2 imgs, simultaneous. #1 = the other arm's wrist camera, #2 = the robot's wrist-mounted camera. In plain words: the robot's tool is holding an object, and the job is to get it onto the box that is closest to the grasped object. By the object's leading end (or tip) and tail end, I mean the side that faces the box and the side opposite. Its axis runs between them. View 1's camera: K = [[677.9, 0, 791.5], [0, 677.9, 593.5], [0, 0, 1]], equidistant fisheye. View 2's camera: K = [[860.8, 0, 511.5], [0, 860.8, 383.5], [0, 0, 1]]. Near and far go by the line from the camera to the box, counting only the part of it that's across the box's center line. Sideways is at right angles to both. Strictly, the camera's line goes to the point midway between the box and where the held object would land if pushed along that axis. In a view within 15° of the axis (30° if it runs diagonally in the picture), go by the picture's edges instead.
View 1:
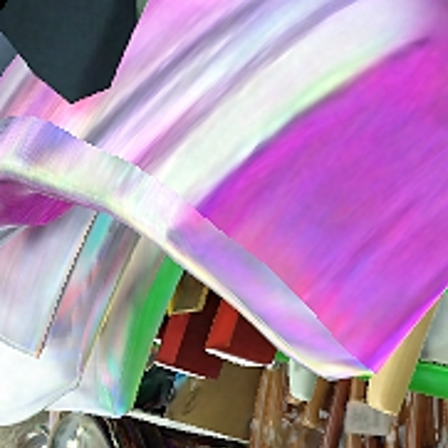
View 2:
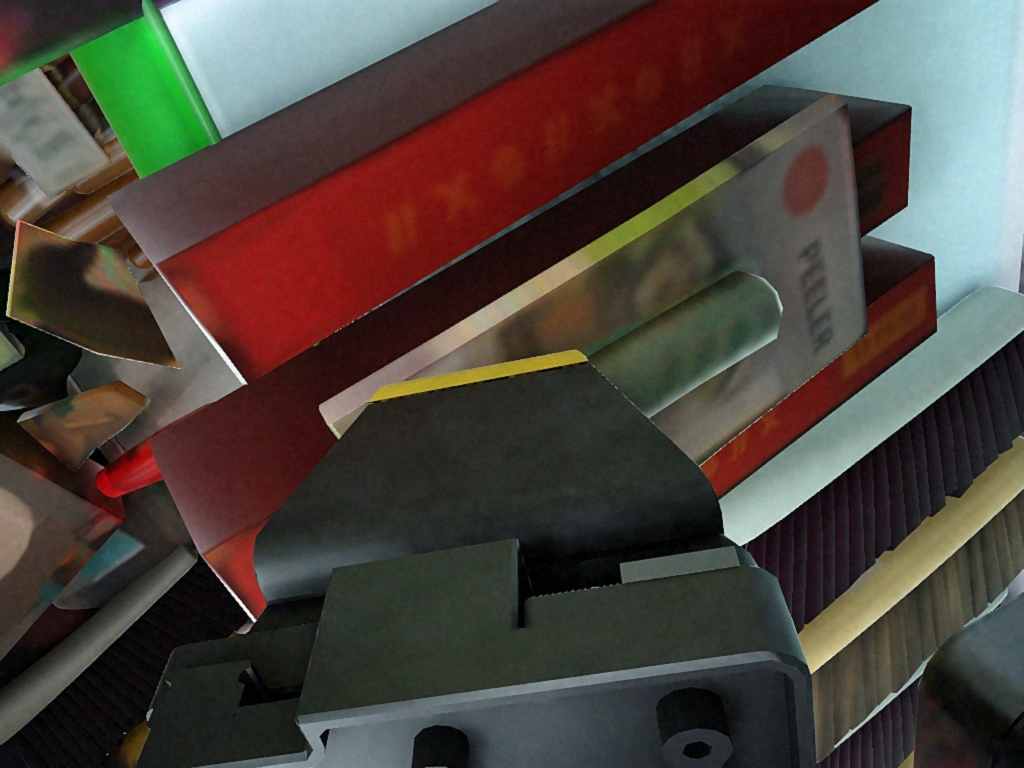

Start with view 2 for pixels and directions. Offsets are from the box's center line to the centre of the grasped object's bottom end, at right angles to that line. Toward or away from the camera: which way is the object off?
Toward the camera
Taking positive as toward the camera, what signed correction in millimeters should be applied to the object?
-2.3 mm
